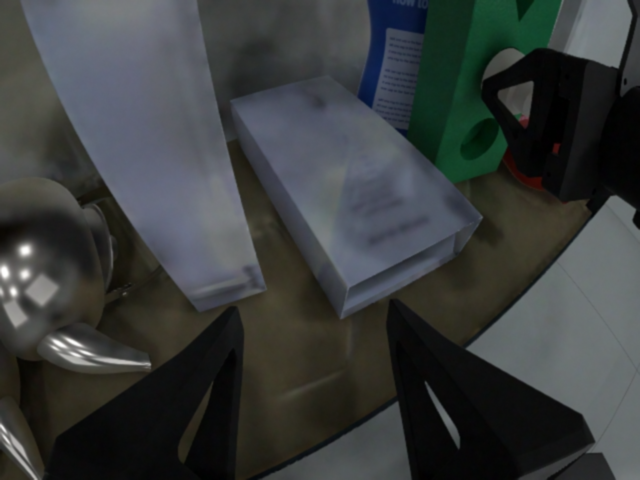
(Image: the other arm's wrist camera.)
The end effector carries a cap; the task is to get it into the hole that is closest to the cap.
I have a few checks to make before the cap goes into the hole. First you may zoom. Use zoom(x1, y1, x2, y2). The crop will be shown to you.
zoom(440, 0, 550, 110)
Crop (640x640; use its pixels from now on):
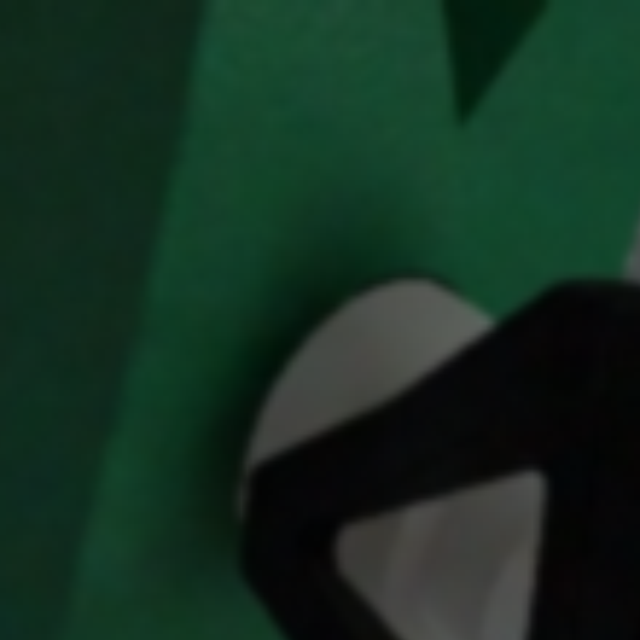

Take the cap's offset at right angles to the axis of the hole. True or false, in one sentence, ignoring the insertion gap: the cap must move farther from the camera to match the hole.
True, it must move farther from the camera.

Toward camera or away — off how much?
9.0 mm toward the camera.
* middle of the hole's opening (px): (369, 431)
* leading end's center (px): (367, 442)
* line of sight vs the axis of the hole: 56.2°
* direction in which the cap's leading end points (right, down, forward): [-0.34, -0.77, 0.53]
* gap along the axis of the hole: 0.0067 m
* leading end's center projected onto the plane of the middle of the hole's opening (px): (331, 416)
